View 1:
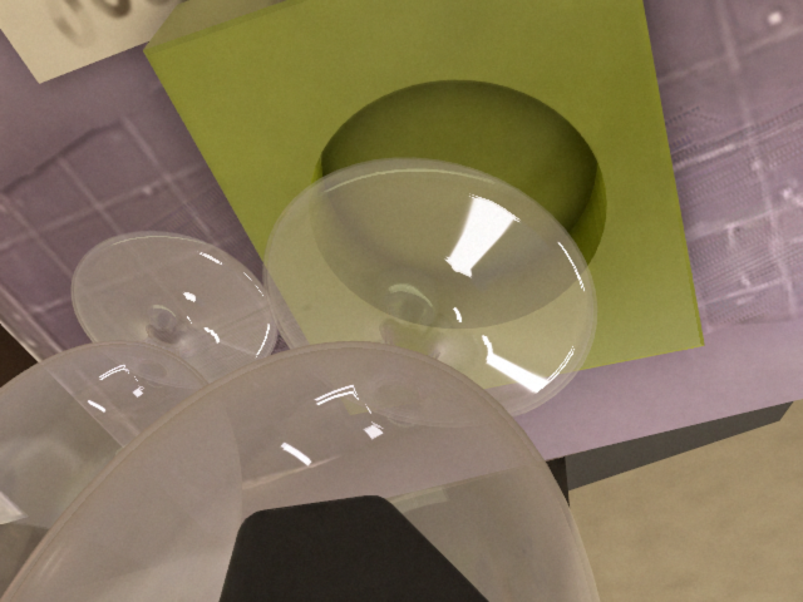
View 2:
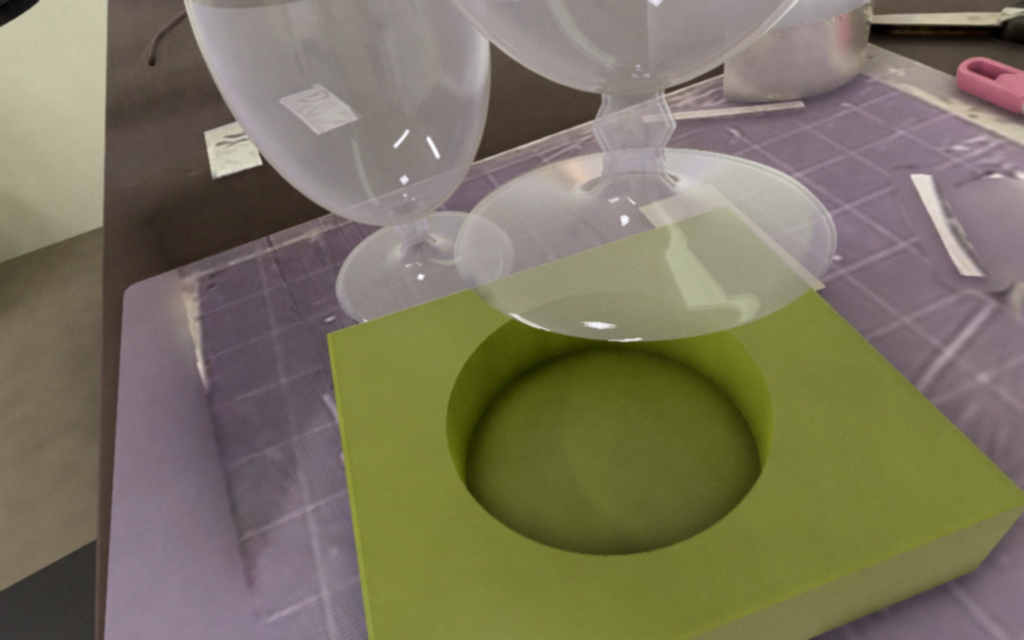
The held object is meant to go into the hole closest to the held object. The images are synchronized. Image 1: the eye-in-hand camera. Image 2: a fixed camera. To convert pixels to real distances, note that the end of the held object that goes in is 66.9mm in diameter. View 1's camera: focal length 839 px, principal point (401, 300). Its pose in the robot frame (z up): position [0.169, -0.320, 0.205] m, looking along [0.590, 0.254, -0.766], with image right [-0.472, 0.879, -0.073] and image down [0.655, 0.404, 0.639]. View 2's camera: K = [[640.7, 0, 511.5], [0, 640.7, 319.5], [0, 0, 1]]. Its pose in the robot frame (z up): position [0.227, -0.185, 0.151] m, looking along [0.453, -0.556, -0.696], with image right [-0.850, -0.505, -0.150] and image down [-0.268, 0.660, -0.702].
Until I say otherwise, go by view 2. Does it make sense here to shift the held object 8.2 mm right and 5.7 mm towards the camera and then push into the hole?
Not yet. That move goes the wrong way. Tilt the held object's rear end 7.9° towards the camera, pivoting on its leading end. Move the held object 8.2 mm left and 5.7 mm towards the camera. Then slide it straight in.
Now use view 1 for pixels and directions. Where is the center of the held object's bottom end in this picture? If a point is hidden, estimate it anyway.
(424, 305)
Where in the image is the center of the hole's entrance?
(455, 218)
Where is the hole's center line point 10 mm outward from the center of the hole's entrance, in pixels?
(454, 242)
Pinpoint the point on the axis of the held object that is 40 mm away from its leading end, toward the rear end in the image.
(378, 456)
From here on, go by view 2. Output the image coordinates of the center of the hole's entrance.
(602, 401)
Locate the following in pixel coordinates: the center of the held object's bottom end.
(634, 229)
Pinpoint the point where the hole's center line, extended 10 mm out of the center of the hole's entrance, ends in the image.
(600, 372)
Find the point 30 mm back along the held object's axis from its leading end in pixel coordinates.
(633, 59)
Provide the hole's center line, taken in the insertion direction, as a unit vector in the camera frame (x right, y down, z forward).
[0.15, 0.70, 0.70]
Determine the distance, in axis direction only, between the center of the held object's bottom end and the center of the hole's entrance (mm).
43.6 mm
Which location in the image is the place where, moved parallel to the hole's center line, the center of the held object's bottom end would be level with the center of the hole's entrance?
(637, 380)
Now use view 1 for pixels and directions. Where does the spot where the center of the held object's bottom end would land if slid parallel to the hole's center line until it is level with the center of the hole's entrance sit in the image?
(434, 188)
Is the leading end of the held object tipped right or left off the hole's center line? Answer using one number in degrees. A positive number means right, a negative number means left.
+7.9
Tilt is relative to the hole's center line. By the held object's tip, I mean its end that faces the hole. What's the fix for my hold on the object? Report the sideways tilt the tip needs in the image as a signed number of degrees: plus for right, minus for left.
-7.9°
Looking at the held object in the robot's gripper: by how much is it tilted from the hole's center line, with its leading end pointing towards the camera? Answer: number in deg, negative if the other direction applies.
-1.1
